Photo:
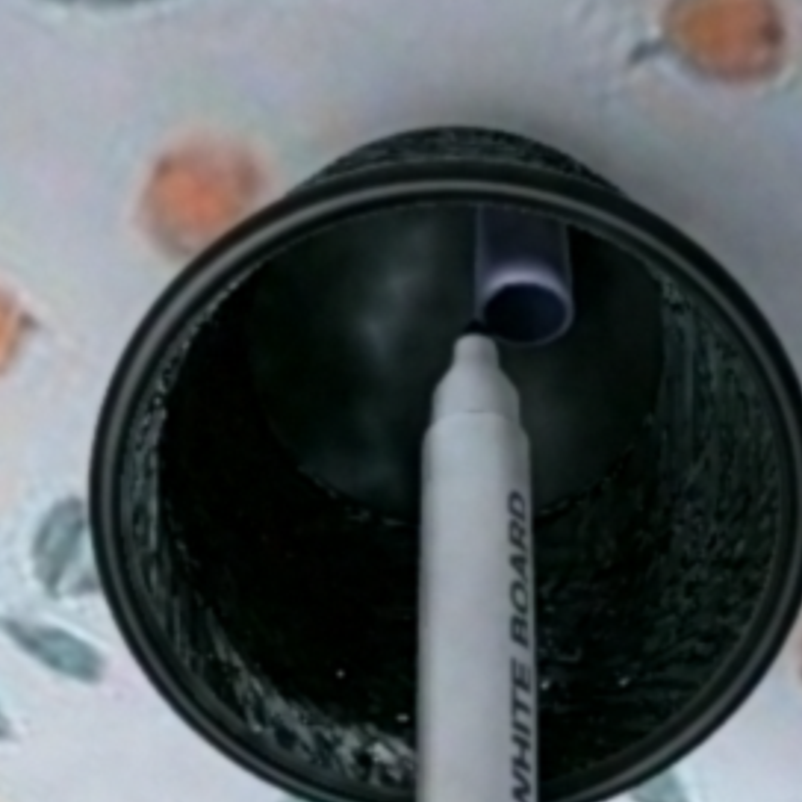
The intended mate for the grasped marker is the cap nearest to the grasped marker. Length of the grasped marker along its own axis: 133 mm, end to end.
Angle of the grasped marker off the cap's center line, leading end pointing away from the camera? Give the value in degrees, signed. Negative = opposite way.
1
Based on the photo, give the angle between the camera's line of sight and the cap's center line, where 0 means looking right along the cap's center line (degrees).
45 degrees
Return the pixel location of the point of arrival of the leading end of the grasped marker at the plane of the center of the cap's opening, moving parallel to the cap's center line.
x=475, y=297
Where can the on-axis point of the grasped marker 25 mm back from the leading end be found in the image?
x=475, y=438
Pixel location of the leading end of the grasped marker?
x=475, y=323
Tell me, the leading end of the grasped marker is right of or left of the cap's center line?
left
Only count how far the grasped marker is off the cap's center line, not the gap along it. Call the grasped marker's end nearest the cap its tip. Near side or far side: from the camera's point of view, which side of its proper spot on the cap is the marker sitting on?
Near side
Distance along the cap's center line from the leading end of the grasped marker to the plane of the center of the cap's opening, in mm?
6.0 mm
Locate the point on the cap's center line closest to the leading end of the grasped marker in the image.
x=525, y=340
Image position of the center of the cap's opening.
x=524, y=314
